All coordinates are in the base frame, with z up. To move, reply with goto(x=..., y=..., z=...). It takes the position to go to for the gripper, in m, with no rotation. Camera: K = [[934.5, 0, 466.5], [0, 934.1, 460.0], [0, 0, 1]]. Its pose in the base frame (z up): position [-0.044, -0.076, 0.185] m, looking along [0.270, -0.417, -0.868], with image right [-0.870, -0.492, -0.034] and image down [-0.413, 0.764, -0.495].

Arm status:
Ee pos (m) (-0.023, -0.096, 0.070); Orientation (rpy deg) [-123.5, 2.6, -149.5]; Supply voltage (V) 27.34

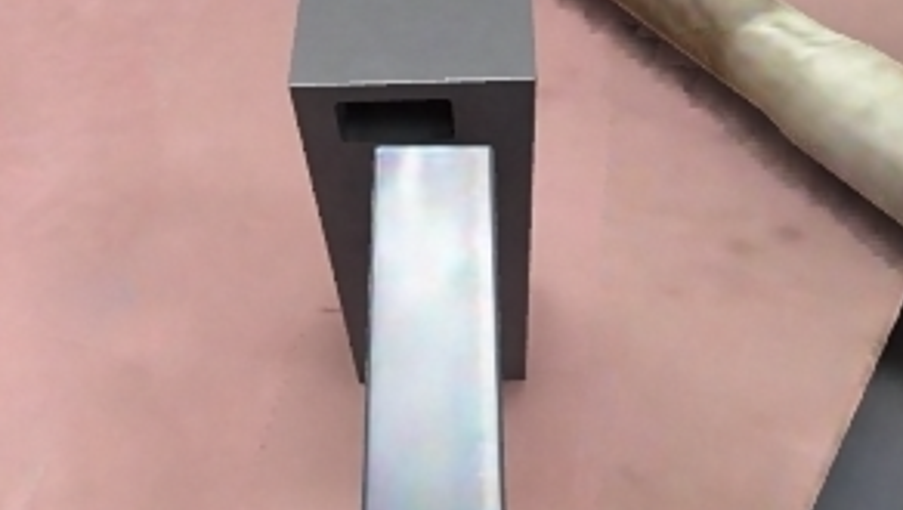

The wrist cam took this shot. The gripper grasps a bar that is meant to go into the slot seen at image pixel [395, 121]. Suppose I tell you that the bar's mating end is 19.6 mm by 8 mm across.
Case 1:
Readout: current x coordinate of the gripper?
-0.023 m
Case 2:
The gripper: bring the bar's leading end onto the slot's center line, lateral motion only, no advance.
goto(x=-0.017, y=-0.092, z=0.066)
